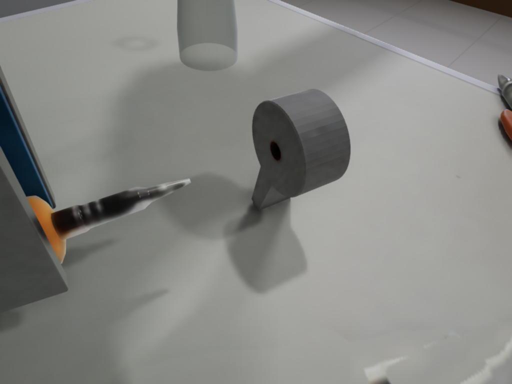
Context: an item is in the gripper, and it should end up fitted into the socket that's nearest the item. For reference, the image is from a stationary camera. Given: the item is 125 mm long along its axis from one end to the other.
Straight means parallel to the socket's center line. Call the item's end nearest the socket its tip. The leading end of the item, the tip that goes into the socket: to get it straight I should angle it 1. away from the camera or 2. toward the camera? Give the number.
1
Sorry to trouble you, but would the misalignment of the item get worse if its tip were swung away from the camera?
No
